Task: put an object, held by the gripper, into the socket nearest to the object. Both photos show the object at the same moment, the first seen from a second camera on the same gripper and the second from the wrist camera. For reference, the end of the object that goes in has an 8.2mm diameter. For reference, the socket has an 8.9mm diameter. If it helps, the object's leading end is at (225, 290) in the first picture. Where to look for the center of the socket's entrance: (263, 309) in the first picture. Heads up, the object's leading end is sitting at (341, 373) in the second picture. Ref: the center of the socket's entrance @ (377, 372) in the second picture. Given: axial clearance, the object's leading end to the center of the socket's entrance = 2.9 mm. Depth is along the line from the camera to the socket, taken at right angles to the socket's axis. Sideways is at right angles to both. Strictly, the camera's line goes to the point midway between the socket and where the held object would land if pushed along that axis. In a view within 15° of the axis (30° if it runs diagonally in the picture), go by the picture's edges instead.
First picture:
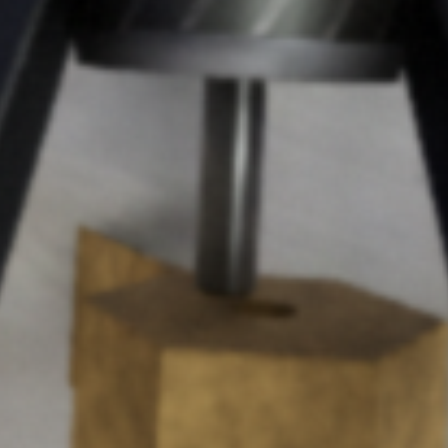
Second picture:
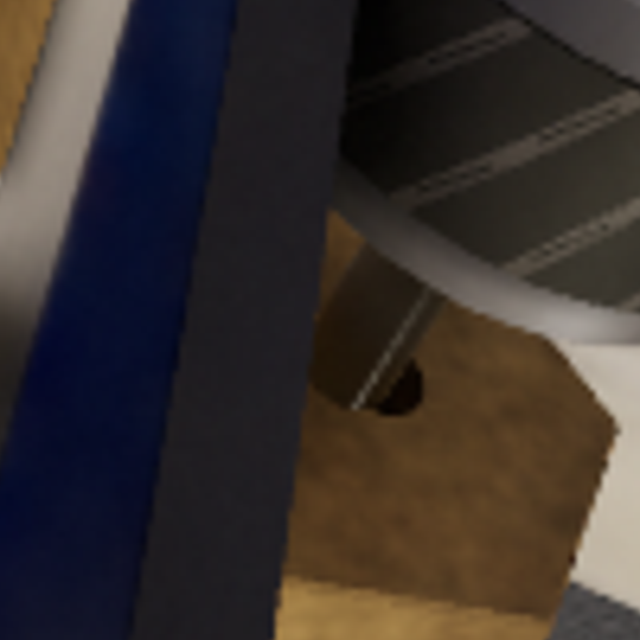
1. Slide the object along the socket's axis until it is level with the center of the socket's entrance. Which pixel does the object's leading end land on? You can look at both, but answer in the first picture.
(224, 313)
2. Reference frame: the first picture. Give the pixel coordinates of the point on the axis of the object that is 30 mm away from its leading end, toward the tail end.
(236, 61)
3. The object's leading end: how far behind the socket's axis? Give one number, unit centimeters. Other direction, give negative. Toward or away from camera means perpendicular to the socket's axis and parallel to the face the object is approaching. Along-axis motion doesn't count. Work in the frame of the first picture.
-0.39
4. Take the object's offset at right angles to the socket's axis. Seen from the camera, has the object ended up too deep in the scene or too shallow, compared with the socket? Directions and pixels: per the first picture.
Too shallow
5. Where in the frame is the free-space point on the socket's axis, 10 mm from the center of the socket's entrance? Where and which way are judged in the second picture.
(428, 292)
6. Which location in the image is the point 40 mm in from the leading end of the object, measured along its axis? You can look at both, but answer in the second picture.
(570, 9)
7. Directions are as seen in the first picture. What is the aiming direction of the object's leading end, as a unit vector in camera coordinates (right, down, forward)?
[-0.05, 1.00, -0.06]
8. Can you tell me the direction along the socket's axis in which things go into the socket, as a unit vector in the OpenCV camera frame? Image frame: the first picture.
[-0.05, 1.00, -0.06]
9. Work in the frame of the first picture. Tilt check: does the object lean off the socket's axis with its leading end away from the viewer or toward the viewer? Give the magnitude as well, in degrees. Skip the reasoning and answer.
0 degrees
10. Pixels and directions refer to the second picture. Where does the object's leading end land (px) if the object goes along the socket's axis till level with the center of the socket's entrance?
(326, 396)
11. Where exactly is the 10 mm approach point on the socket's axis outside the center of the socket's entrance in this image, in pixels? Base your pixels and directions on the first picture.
(266, 233)
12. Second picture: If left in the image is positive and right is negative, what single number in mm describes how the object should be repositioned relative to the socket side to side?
-2.6 mm
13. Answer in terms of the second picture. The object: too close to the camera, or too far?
Too close
